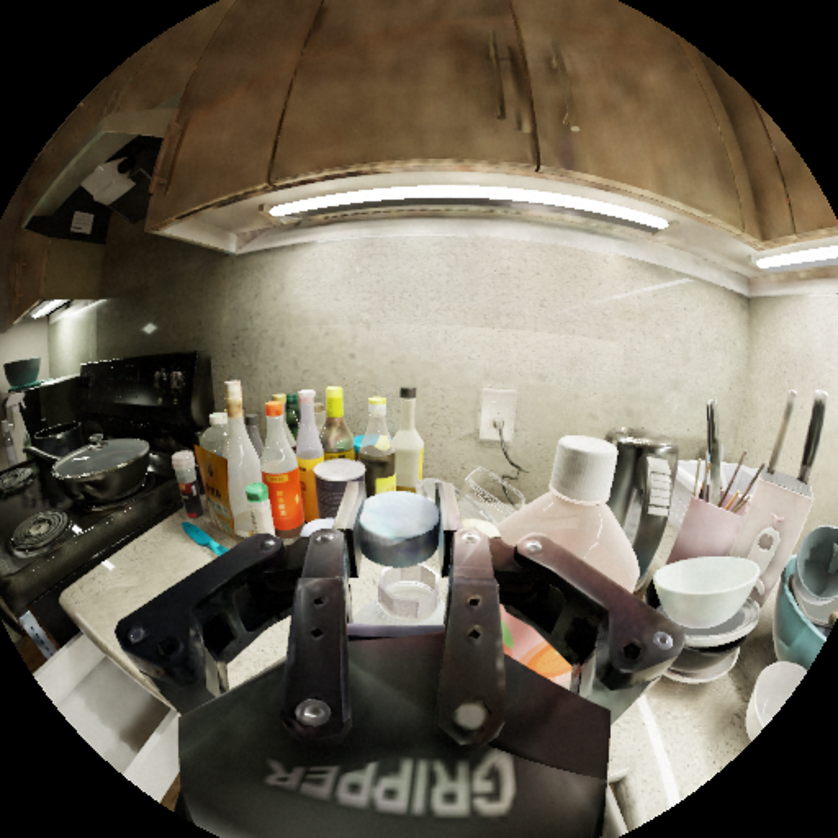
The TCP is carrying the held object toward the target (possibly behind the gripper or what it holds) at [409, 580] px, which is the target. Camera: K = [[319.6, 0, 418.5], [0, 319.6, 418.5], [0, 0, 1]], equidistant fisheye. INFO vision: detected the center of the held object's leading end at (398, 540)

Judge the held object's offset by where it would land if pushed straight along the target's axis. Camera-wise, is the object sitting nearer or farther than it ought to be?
farther
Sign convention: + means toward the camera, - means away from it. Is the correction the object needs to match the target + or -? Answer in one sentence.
The correction is +.
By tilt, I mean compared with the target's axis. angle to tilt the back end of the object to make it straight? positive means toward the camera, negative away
-4.8°
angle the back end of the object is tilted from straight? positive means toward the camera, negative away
+4.8°
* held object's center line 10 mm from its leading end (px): (398, 520)
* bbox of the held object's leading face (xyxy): [357, 517, 438, 568]
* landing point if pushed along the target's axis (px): (397, 576)
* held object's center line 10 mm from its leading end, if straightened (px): (398, 519)
